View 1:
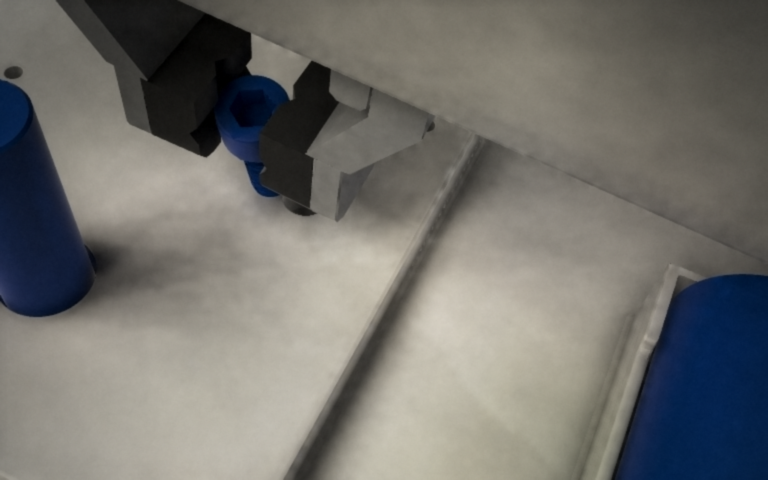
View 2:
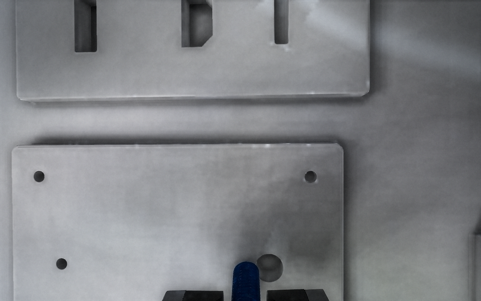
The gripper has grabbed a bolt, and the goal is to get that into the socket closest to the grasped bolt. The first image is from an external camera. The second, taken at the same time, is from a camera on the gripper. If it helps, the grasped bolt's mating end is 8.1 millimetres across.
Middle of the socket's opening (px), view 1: (305, 196)
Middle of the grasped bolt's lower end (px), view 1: (271, 178)
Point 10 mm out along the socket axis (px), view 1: (306, 163)
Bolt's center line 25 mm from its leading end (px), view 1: (254, 116)
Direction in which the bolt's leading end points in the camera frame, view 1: [-0.01, 0.34, 0.94]
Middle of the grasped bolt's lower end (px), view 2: (246, 271)
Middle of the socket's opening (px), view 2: (269, 268)
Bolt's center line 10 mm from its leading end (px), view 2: (246, 293)
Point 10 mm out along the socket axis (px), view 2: (269, 281)
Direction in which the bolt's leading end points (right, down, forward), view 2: [0.02, -0.28, 0.96]
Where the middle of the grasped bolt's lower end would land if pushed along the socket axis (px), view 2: (246, 269)
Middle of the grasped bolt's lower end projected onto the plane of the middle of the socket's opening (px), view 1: (272, 184)
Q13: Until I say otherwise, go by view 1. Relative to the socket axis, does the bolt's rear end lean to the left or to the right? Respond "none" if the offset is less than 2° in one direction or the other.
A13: Left
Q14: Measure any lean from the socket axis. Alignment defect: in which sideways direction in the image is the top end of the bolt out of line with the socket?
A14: Left
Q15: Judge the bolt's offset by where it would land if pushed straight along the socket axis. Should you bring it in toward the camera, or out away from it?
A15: In toward the camera
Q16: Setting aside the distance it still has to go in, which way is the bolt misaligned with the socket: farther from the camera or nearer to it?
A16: Farther
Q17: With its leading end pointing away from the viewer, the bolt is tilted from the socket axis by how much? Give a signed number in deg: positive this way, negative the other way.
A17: 14.7
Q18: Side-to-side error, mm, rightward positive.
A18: -6.5 mm
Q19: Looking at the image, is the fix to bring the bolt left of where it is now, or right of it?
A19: The fix is to bring it right.
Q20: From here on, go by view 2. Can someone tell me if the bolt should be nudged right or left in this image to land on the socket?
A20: It should be nudged right.
